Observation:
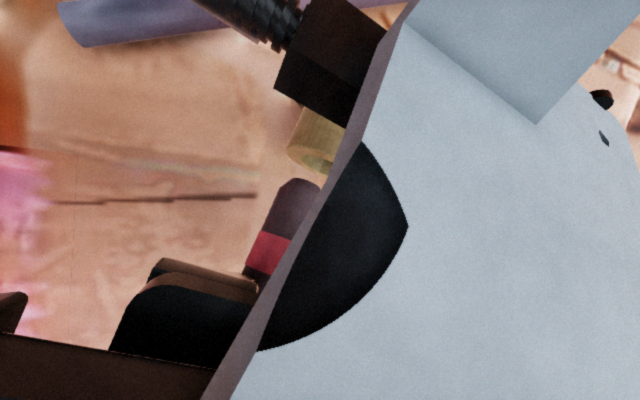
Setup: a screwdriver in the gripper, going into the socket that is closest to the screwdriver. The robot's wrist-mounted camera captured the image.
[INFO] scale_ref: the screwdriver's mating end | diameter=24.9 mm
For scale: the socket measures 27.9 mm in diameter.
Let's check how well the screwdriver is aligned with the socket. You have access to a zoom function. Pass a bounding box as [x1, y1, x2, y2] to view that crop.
[190, 110, 400, 320]
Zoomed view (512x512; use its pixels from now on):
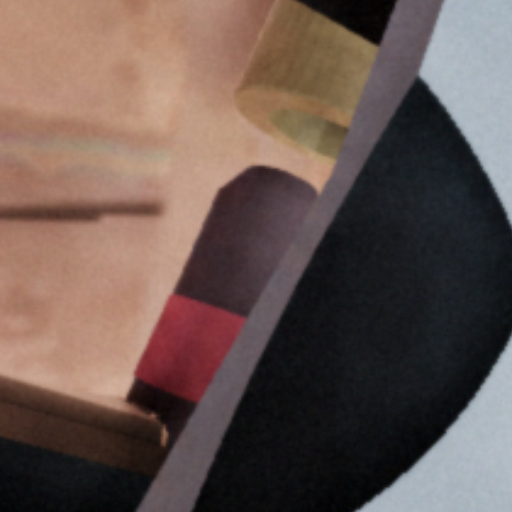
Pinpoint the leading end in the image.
[282, 181]
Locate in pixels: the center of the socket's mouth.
[327, 140]
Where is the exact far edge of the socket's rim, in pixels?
[320, 154]
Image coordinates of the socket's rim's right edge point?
[386, 165]
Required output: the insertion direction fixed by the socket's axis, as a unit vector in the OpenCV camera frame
[0.37, -0.92, 0.14]
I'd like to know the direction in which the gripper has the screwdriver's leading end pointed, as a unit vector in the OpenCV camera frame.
[0.32, -0.92, 0.23]
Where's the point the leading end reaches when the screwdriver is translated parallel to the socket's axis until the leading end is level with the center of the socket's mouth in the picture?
[305, 128]
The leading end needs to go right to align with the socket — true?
yes
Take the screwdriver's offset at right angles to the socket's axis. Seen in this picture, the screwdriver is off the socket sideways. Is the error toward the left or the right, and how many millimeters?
Toward the left, 5.5 mm
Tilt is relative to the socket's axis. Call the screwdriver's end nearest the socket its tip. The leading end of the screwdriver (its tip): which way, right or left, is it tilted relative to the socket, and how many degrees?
Left, 2°
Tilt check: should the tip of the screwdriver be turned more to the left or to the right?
right
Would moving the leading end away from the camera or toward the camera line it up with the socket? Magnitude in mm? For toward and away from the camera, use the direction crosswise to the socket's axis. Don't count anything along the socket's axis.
away, 1.9 mm
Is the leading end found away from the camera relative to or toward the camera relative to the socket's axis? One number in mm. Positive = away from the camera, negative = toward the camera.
-1.9
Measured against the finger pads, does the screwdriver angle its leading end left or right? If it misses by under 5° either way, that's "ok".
ok
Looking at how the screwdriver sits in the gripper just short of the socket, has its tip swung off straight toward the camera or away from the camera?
Its tip has swung 5° away from the camera.
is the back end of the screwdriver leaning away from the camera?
no
